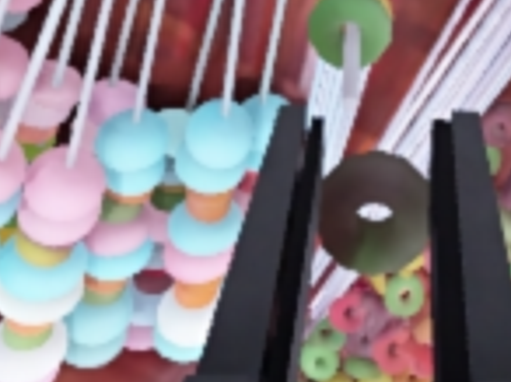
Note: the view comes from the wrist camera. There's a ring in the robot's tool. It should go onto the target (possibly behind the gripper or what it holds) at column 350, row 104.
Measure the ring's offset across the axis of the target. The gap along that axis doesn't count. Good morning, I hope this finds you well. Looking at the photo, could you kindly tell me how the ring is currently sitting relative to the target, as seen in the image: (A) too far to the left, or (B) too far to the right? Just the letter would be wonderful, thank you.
B

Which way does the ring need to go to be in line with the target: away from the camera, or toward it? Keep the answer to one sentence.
It needs to go toward the camera.

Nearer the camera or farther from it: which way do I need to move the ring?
Nearer the camera.
